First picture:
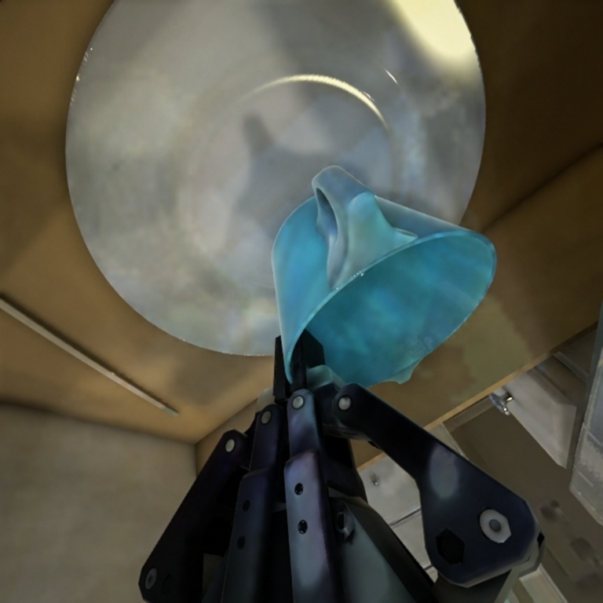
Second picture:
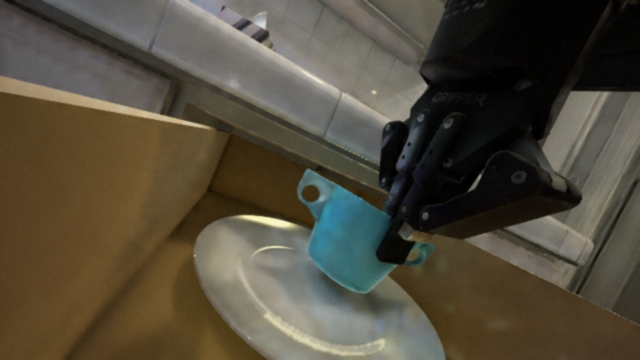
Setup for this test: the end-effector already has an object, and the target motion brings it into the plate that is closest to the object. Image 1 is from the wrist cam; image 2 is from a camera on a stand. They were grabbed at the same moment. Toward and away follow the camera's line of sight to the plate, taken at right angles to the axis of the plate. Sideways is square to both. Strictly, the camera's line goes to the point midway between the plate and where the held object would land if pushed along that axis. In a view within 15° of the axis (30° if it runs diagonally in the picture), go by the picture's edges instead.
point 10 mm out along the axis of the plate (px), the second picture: (330, 262)

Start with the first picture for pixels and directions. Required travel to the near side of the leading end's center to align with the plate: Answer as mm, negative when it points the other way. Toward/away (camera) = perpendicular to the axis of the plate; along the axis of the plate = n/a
10

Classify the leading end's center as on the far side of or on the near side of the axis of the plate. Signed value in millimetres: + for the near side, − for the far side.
-10

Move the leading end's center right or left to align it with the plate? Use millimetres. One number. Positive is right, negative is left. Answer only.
-2

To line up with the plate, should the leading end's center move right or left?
left
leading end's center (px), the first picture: (327, 244)
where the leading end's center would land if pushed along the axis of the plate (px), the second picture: (334, 273)
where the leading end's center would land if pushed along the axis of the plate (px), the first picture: (323, 239)
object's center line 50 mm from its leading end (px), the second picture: (365, 222)
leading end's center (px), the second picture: (337, 268)
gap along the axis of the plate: 6 mm
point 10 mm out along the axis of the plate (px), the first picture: (318, 239)
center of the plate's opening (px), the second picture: (326, 272)
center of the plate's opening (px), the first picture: (312, 230)

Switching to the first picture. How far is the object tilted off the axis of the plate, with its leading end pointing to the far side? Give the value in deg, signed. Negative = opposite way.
-8.5
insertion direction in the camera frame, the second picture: [-0.40, 0.91, 0.06]

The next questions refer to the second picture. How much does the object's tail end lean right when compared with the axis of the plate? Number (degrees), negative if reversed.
6.8
